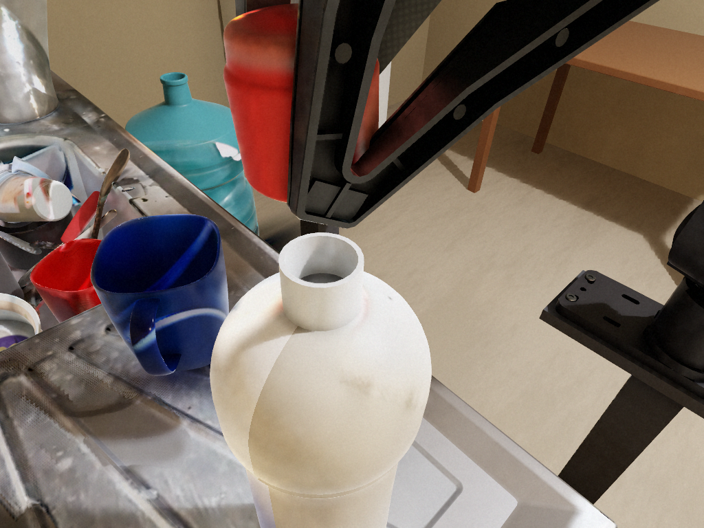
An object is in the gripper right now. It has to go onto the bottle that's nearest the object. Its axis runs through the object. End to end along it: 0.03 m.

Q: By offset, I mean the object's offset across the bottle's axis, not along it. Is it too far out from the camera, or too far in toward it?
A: Too far in toward the camera, 4 mm.
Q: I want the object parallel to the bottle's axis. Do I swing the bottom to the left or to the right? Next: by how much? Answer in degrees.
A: Left, 4°
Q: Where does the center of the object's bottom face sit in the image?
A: (312, 170)
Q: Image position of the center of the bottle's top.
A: (321, 258)
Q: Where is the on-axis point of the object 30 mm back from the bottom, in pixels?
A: (296, 15)
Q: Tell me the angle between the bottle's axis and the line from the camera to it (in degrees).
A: 50°
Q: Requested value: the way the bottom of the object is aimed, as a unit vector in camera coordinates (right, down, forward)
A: [0.03, 0.74, 0.68]
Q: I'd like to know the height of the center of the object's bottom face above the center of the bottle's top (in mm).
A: 28 mm
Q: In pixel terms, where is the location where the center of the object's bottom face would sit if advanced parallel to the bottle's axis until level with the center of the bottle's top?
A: (315, 269)
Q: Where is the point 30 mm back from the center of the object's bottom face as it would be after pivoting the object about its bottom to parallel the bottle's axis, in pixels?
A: (308, 13)
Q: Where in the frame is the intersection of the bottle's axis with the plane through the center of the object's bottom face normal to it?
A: (320, 160)
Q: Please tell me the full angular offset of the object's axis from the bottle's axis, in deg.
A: 4°
